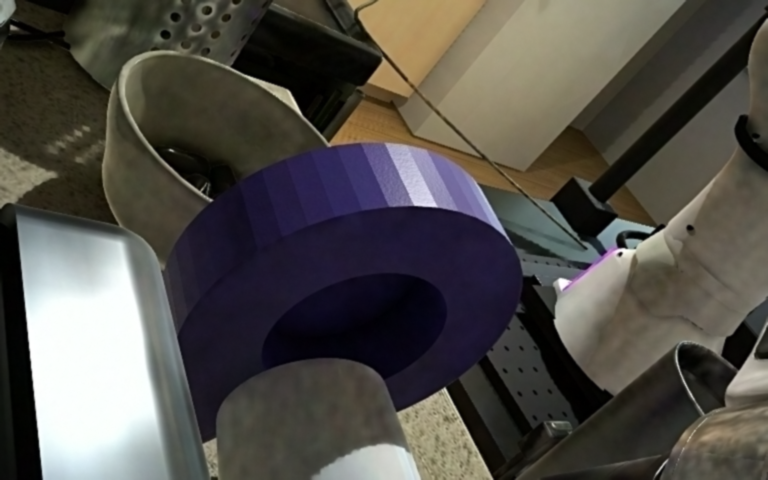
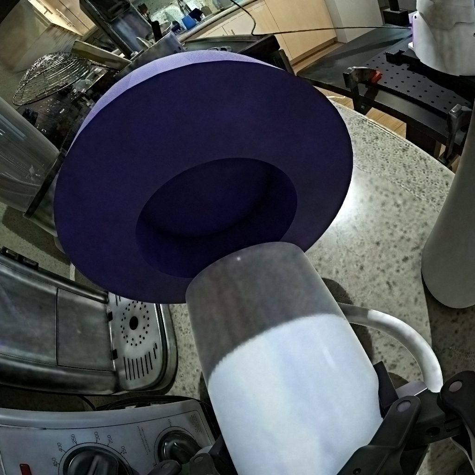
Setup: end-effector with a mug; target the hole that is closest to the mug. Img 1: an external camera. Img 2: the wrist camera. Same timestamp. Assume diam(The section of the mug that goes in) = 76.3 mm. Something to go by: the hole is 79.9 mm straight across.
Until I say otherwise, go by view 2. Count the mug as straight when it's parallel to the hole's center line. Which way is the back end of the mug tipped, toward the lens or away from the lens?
Away from the lens
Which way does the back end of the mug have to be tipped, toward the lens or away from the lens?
Toward the lens
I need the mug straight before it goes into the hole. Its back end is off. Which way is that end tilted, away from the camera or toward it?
Away from the camera.
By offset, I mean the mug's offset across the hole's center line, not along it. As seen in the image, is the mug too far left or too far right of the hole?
Too far right
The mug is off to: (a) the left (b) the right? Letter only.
b
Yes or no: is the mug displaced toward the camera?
No
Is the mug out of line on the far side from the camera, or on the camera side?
On the far side from the camera, 34.9 mm.
